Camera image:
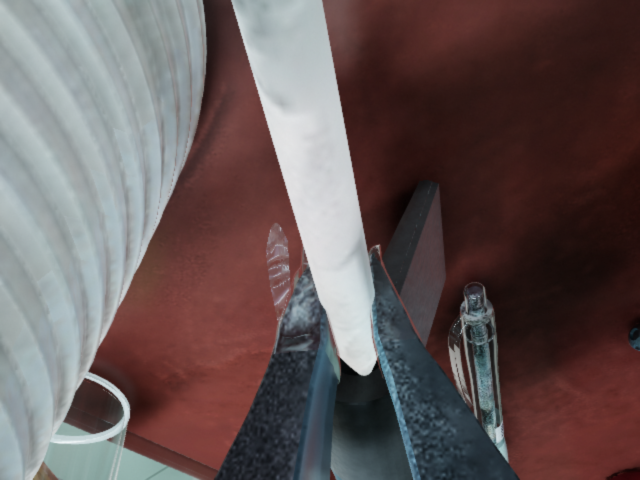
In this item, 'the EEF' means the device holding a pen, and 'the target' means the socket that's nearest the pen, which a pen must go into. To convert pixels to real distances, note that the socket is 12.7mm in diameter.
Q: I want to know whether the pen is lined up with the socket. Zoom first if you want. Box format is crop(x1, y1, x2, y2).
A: crop(240, 240, 480, 480)
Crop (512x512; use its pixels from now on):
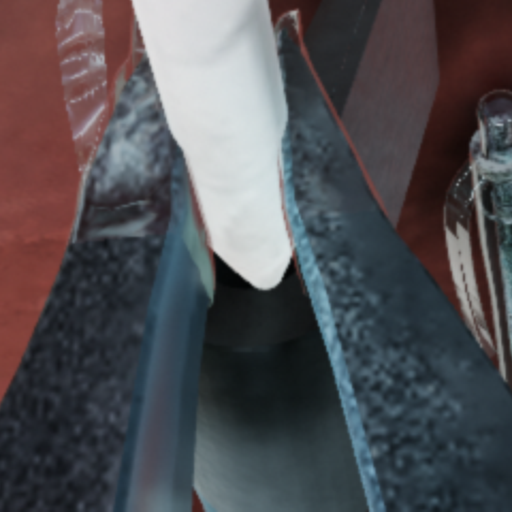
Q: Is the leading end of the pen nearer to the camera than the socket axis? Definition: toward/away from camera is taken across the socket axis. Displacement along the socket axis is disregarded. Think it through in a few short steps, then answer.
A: Leading end at [265, 272], socket at [252, 236]
Gap along the axis ≈ 2.4 mm
Pushed straight in, it lands at [268, 287]
Its miss has a component of 53.3 px nearer to the camera
Scale that way ≈ 8.23 px/mm
Offset = 53.3 / 8.23 = 6.5 mm
Final answer: Yes
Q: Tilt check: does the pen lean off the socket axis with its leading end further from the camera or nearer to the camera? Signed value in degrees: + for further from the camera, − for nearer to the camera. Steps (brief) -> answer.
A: Leading end at [265, 272]
30 mm back along its center line: [225, 104]
If it were straight, that would be at [219, 62]
The difference has a component of 39.7 px nearer to the camera
At about 8.87 px/mm, that's 39.7 / 8.87 = 4.5 mm
Its back end leans asin(4.5 / 30) = 9° that way, so its leading end points further from the camera
Final answer: 9
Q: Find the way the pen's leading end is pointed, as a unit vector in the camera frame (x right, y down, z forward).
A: [0.15, 0.59, 0.79]
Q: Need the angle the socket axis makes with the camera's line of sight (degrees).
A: 37
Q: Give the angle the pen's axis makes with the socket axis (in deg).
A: 9
